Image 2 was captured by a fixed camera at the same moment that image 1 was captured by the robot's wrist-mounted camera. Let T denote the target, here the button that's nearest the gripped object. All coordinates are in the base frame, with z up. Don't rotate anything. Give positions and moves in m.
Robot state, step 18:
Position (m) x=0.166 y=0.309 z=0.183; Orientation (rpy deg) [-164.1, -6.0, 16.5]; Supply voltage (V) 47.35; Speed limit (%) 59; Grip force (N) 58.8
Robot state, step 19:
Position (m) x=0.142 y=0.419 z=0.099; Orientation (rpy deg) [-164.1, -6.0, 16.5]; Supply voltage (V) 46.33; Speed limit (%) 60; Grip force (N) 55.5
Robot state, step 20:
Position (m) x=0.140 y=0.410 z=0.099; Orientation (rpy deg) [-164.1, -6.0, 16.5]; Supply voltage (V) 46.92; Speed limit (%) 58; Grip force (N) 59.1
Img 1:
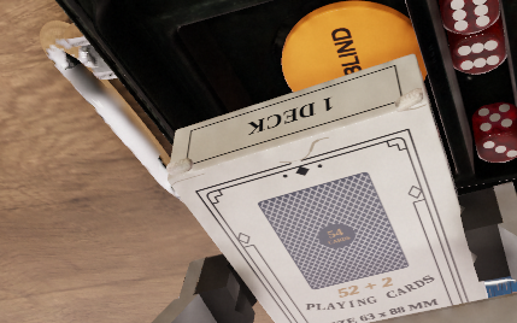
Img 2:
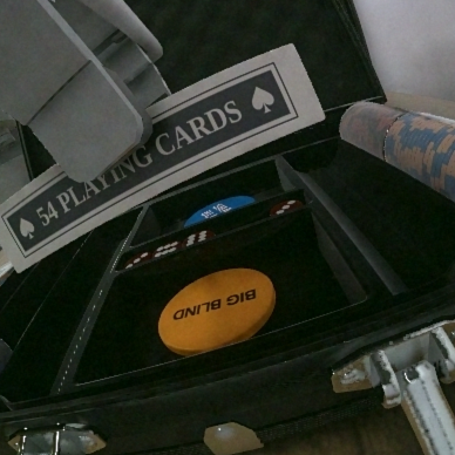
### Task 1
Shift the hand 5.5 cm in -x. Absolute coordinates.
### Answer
x=0.085 y=0.410 z=0.099
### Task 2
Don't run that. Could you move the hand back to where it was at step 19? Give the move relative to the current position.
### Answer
x=0.002 y=0.009 z=0.000
